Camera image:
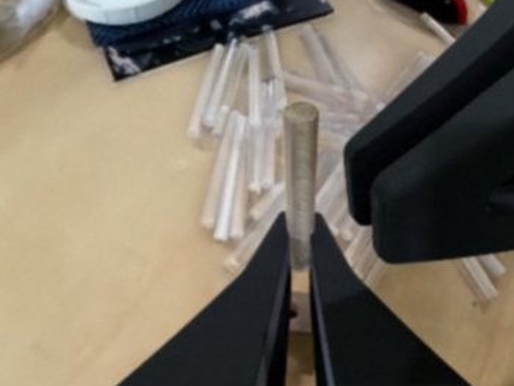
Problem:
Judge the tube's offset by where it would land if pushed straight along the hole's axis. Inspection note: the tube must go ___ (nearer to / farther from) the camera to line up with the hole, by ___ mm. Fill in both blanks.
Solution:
Farther from, 1.9 mm

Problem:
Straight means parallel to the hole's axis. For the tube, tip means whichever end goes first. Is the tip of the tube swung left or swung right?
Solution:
It's swung right.

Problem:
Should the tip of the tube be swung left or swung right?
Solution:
It should be swung left.

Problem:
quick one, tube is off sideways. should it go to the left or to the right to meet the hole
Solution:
to the left

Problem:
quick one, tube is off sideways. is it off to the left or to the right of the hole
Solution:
to the right

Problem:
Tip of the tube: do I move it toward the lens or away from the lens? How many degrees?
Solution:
Toward the lens, 10°
